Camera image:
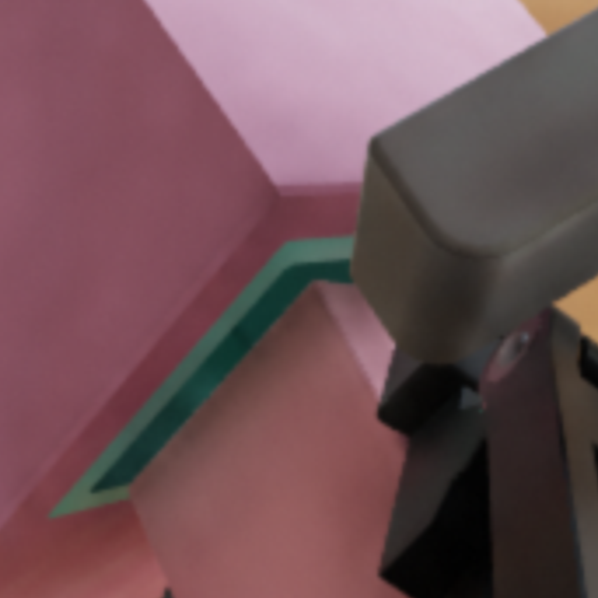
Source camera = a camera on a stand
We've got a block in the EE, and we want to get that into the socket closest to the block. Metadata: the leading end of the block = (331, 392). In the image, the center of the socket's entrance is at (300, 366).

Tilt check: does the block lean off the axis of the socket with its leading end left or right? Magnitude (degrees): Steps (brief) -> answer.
Leading end at (331, 392)
10 mm back along its center line: (379, 481)
If it were straight, that would be at (390, 479)
The difference has a component of 10.6 px left
At about 11.05 px/mm, that's 10.6 / 11.05 = 1.0 mm
Its back end leans asin(1.0 / 10) = 6° that way, so its leading end points right
Final answer: Right, 6°
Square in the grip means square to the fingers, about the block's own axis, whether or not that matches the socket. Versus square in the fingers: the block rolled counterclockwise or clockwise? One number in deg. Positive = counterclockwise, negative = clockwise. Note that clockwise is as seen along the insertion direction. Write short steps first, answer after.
Across its leading end, its midline runs from (242, 484) to (431, 288)
Square in the fingers, that would run from (245, 484) to (428, 288)
So it's rolled about 1° clockwise
Final answer: -1
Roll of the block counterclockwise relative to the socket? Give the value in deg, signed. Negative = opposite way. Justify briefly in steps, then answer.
Across its leading end, its midline runs from (242, 484) to (431, 288)
Matched to the socket, that would run from (243, 484) to (430, 288)
So it's rolled about 0°
Final answer: 0
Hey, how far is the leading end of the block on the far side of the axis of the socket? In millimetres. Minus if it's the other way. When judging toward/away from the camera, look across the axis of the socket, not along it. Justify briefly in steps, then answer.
Leading end at (331, 392), socket at (300, 366)
Gap along the axis ≈ 3.0 mm
Pushed straight in, it lands at (314, 366)
Its miss has a component of 8.3 px to the far side
Scale that way ≈ 3.36 px/mm
Offset = 8.3 / 3.36 = 2.5 mm
Final answer: +2.5
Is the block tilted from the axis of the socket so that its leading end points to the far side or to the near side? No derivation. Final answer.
Far side
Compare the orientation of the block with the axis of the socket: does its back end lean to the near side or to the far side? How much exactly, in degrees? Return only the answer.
Near side, 9°
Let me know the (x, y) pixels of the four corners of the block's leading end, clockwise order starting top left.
(311, 275), (533, 299), (347, 480), (122, 487)
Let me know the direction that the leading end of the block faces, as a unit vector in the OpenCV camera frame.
[-0.41, -0.77, 0.49]
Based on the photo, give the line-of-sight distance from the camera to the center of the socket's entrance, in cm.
13.5 cm
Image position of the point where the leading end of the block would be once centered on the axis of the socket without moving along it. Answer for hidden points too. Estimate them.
(317, 392)
